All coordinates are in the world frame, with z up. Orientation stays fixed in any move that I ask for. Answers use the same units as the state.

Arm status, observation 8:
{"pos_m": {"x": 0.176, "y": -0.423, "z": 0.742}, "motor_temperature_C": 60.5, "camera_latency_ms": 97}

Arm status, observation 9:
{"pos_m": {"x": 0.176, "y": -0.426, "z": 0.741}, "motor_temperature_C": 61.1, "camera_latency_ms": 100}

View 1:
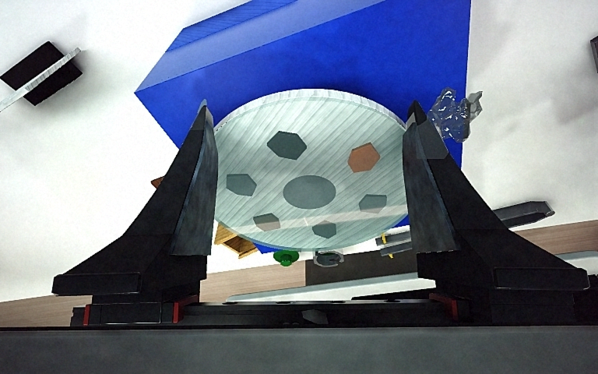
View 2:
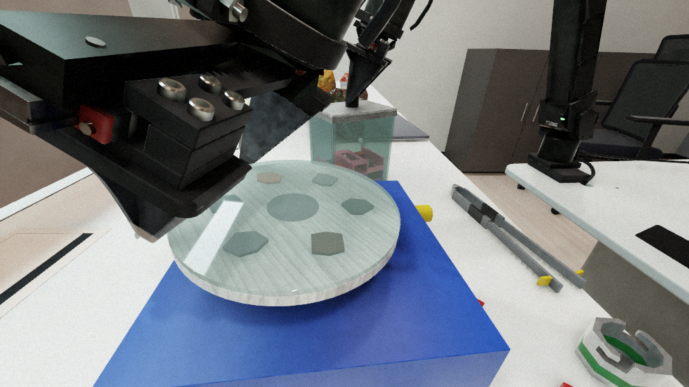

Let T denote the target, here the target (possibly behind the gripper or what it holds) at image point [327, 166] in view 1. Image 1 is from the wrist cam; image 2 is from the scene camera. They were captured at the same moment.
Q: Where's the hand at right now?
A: {"x": 0.176, "y": -0.426, "z": 0.741}

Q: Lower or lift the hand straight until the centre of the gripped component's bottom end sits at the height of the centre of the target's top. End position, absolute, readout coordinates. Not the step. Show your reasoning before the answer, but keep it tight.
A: Now at {"x": 0.176, "y": -0.426, "z": 0.741}
Move by {"x": 0.000, "y": 0.000, "z": -0.026}
x: 0.176 + 0.000 = 0.176
y: -0.426 + 0.000 = -0.426
z: 0.741 - 0.026 = 0.715
Answer: {"x": 0.176, "y": -0.426, "z": 0.715}

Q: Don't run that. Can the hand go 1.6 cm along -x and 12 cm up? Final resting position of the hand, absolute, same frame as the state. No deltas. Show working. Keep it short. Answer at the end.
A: Now at {"x": 0.176, "y": -0.426, "z": 0.741}
Move by {"x": -0.016, "y": 0.000, "z": 0.120}
x: 0.176 - 0.016 = 0.160
y: -0.426 + 0.000 = -0.426
z: 0.741 + 0.120 = 0.861
Answer: {"x": 0.160, "y": -0.426, "z": 0.861}

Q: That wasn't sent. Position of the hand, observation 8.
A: {"x": 0.176, "y": -0.423, "z": 0.742}
